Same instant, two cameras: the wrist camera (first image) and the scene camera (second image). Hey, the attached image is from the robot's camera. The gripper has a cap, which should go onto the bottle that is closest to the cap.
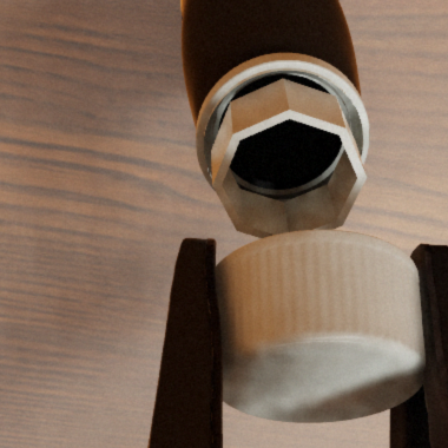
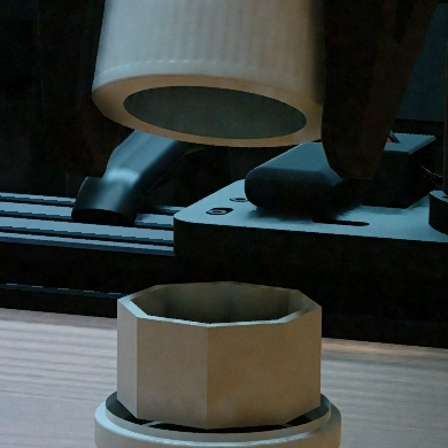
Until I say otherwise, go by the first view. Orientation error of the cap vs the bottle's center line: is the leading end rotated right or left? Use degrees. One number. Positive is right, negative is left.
6
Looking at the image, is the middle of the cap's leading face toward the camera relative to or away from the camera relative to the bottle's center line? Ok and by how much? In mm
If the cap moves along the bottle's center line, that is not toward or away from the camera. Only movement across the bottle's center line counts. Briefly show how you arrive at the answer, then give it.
The first view: leading end at x=311, y=285, bottle at x=289, y=181
The second view: leading end at x=215, y=113, bottle at x=219, y=303
Let g be the gap along the axis, d the offset away from the first view's camera, and s the offset to the right in the first view
s ≈ 0.5 mm
In the first view it looks 15.1 mm out along the axis: 0.48 g + 0.88 d = 15.1
In the second view it looks 22.8 mm out along the axis: 0.97 g + 0.23 d - 0.01 s = 22.8
Solving: g = 22.3 mm, d = 5.0 mm
Answer: away, 5.0 mm
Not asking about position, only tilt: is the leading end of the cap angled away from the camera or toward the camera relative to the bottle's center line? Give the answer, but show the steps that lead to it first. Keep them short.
Leading end at x=311, y=285
10 mm back along its center line: x=315, y=348
If it were straight, that would be at x=319, y=328
The difference has a component of 24.4 px away from the camera
At about 5.79 px/mm, that's 24.4 / 5.79 = 4.2 mm
Its tail end leans asin(4.2 / 10) = 25° that way, so its leading end points toward the camera
Answer: toward
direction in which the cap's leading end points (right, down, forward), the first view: [0.00, -0.87, 0.50]
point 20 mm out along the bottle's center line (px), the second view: x=221, y=138
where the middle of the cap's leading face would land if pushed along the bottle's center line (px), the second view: x=213, y=293
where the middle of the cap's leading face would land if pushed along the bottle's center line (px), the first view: x=297, y=207
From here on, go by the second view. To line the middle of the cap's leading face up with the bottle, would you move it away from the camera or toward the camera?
toward
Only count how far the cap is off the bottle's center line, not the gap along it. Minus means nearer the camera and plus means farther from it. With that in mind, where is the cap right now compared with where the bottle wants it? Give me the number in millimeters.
+5.0 mm
